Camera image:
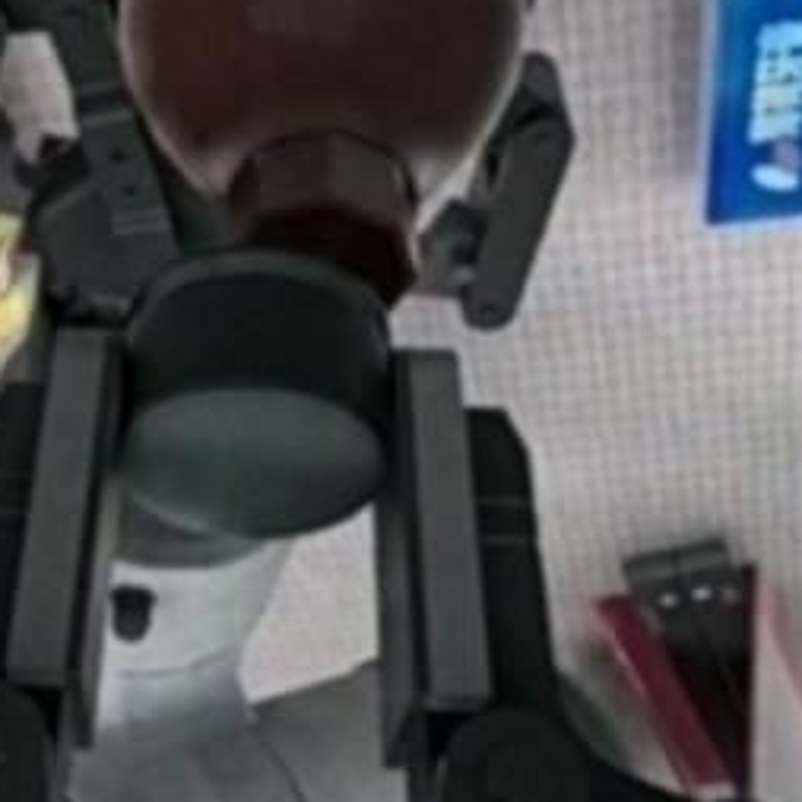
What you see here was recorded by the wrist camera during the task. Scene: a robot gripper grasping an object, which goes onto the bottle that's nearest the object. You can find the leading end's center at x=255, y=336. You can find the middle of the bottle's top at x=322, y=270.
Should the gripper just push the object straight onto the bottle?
No. Swing the object's back end 5° nearer to the camera, pivoting on its leading end. Move the object 0.008 m to the right and 0.006 m further from the camera. Then push it straight on.
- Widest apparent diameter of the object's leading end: 268 px
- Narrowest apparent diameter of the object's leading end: 168 px
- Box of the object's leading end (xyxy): [123, 245, 391, 414]
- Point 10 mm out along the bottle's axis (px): x=323, y=328
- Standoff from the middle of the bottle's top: 0.017 m
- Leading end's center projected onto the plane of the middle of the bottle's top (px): x=258, y=232
